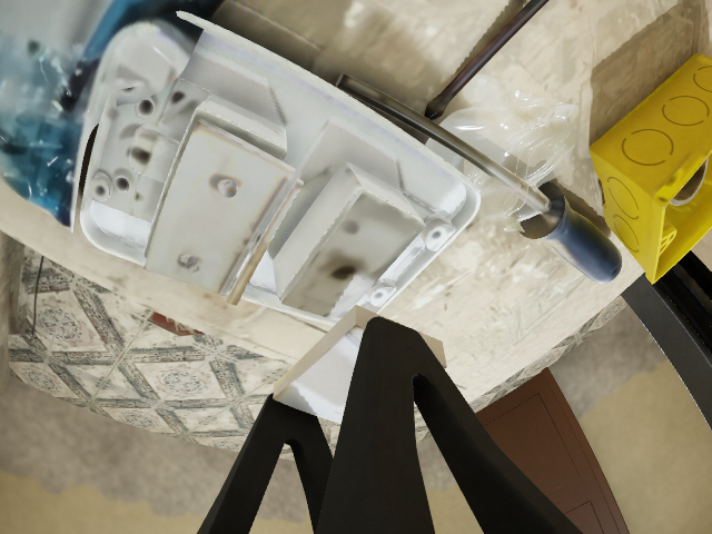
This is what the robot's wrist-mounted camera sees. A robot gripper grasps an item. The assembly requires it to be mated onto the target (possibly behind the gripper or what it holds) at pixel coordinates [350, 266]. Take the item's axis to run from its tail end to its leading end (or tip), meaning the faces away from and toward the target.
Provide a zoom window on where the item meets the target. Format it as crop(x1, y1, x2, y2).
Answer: crop(90, 120, 470, 500)
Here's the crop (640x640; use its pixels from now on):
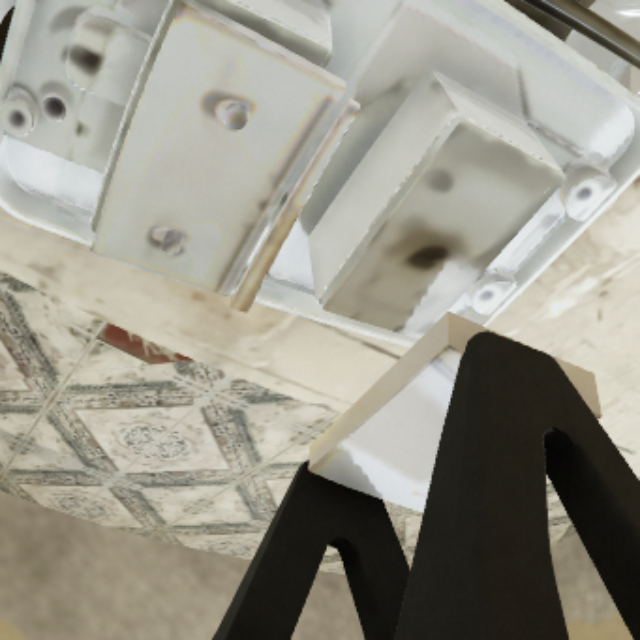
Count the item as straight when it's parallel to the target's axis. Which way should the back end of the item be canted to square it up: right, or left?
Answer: It should be canted right.
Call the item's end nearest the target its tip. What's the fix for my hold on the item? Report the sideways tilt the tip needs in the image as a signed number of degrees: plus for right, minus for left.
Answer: -12°
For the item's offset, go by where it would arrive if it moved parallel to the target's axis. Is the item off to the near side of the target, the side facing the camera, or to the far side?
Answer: far
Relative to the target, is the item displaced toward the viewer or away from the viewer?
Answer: Away from the viewer
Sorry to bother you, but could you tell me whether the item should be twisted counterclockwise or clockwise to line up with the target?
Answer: Clockwise
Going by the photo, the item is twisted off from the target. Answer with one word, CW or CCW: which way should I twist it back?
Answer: CW
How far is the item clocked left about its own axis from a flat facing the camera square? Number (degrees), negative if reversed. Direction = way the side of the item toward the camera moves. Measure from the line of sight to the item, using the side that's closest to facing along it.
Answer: -31
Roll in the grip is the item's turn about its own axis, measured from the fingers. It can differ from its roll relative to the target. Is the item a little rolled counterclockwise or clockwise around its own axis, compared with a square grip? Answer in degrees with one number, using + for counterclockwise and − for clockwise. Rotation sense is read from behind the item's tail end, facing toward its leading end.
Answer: 6
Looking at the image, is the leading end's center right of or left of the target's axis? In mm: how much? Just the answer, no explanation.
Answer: 7.2 mm left
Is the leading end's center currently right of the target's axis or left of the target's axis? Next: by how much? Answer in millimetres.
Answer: 7.2 mm left
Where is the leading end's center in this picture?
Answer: (439, 416)
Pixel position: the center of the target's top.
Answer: (439, 246)
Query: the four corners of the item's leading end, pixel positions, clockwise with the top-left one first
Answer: (442, 308), (598, 372), (438, 483), (310, 446)
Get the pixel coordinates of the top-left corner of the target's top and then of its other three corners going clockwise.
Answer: (463, 113), (571, 173), (421, 341), (319, 312)
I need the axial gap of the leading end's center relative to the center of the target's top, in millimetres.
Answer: 24.2
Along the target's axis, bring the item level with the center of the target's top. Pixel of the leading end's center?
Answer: (414, 309)
